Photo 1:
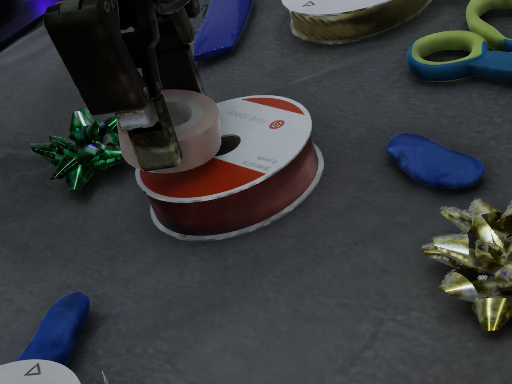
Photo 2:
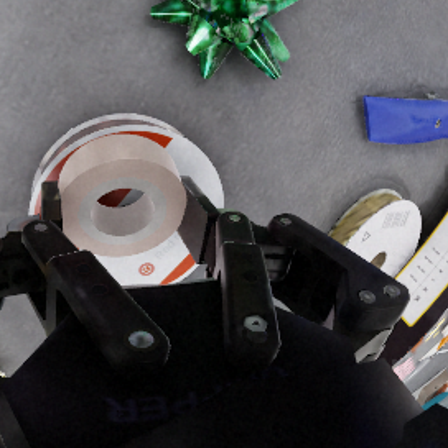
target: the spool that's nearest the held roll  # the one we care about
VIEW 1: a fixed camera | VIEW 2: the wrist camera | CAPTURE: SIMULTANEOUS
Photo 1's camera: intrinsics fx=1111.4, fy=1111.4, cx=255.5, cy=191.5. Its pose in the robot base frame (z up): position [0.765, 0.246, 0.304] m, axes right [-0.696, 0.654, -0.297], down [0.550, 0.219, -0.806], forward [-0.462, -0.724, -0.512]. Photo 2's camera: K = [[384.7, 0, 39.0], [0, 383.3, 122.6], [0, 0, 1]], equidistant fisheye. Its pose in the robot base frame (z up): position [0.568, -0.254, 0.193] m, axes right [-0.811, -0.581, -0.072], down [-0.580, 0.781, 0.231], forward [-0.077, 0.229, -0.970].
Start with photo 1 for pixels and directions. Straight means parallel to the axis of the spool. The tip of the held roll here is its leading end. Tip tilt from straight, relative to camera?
6° away from the camera.
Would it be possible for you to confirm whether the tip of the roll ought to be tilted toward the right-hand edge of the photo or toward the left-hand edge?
It ought to be tilted toward the right-hand edge.
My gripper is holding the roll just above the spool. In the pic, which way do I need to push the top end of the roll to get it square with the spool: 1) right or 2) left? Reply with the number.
2
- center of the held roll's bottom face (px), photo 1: (171,145)
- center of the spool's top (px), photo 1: (222,144)
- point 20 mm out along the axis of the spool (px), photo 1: (210,113)
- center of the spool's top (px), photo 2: (129,222)
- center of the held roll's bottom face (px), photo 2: (118,185)
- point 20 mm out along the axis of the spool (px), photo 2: (135,243)
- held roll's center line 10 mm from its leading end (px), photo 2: (120,199)
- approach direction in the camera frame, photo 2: [0.07, -0.23, 0.97]
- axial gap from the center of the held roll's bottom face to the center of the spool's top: 9.4 mm
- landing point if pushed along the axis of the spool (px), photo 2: (116,177)
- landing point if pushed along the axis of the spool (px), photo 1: (177,160)
